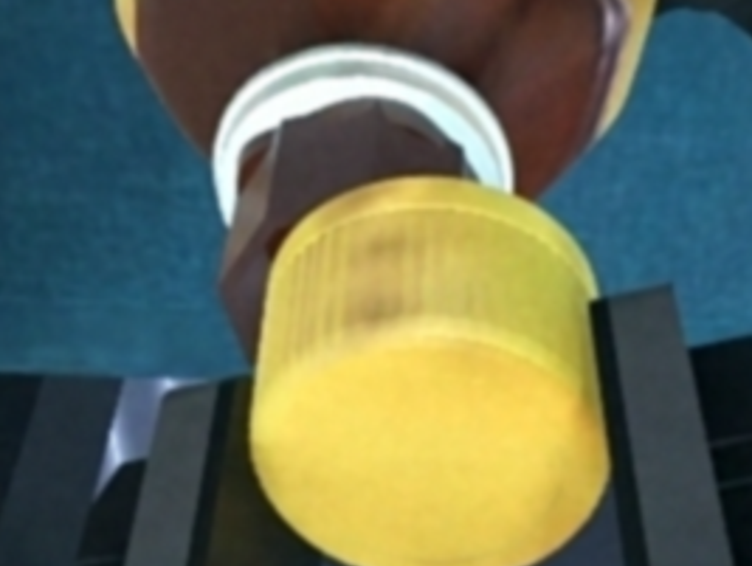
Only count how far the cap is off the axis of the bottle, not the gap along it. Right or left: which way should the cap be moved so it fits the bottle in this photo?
left

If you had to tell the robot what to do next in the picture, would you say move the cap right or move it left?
I'd say move it left.

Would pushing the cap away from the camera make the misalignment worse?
No
